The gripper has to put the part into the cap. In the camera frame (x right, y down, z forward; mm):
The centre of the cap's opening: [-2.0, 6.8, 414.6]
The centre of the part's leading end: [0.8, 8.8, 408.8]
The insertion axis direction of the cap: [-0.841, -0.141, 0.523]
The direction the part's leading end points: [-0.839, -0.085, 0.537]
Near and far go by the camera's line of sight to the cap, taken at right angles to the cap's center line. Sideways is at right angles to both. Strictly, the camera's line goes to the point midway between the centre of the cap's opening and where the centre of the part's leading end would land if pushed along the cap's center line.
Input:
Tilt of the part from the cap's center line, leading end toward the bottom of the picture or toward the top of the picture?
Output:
Down
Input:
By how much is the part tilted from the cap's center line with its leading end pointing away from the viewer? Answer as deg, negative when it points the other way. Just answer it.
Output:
1.1
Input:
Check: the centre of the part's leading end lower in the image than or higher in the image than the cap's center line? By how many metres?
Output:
0.0016 m lower
